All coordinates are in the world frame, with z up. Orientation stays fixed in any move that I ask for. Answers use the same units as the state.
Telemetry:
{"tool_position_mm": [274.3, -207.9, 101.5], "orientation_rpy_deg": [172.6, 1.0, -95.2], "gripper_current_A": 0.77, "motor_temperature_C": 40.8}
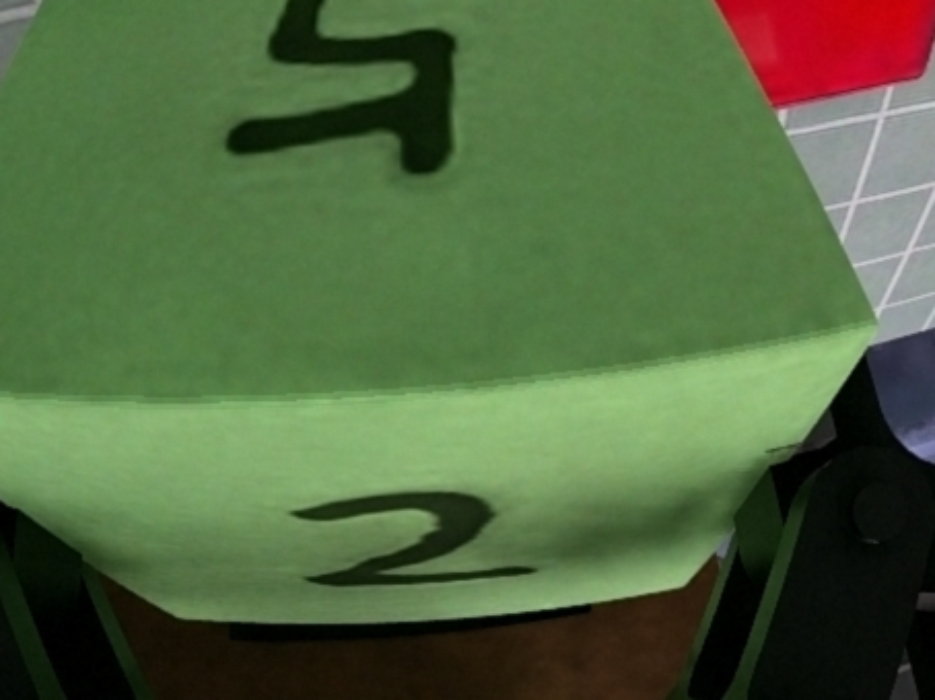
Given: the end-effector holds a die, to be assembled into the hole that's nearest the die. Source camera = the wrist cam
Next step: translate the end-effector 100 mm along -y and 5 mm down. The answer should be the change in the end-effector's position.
[0.0, -100.0, -5.0]
